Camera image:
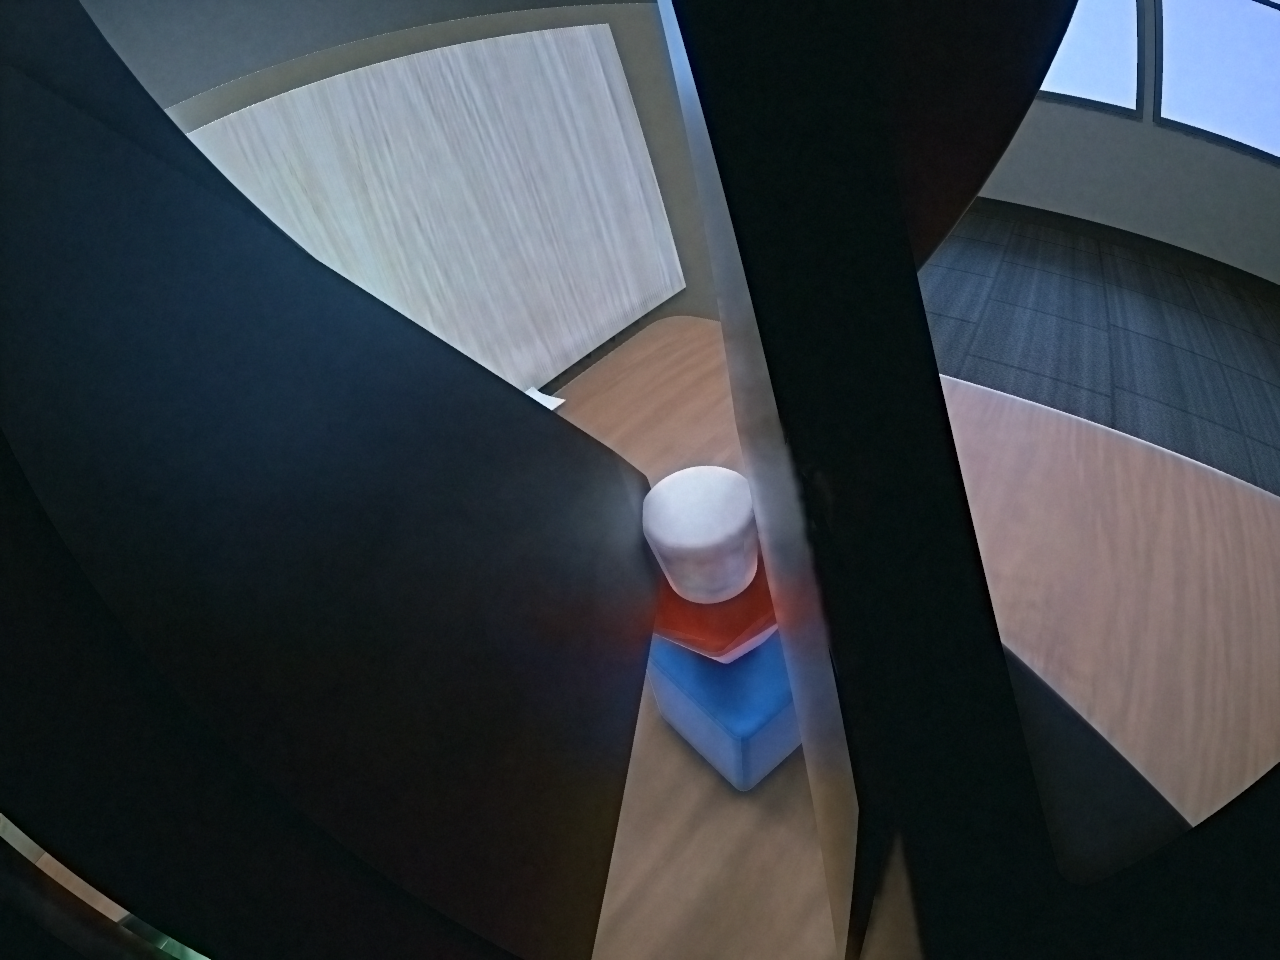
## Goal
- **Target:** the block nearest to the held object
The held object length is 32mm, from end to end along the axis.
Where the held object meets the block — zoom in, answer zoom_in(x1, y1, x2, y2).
zoom_in(560, 370, 1070, 880)
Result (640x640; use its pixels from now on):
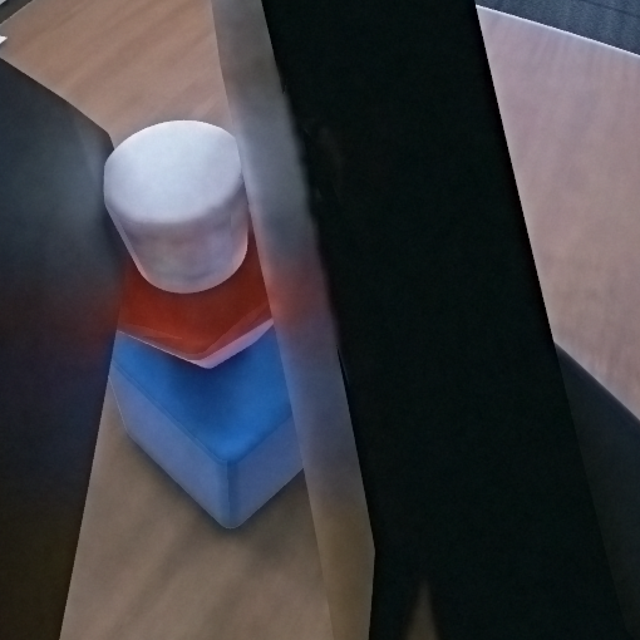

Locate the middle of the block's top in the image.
(235, 335)

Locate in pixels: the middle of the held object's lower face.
(208, 323)

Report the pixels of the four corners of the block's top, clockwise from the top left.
(93, 340), (239, 227), (377, 324), (227, 467)

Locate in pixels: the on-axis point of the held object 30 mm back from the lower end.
(174, 179)

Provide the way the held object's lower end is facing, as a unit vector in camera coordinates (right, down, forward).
[0.24, 0.73, 0.63]

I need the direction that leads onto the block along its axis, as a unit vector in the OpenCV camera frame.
[0.17, 0.75, 0.64]

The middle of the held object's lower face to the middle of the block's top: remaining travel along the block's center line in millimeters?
1.2 mm

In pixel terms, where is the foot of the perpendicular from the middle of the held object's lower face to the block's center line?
(235, 330)

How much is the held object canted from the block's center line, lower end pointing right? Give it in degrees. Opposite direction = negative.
4

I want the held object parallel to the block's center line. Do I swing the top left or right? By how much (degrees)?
right, 4°

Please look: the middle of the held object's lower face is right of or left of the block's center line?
left

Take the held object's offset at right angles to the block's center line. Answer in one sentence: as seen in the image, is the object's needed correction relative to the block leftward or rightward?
Its needed correction is rightward.

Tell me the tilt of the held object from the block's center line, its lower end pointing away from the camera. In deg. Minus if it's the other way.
0

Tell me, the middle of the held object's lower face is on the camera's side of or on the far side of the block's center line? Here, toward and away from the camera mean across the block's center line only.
far side
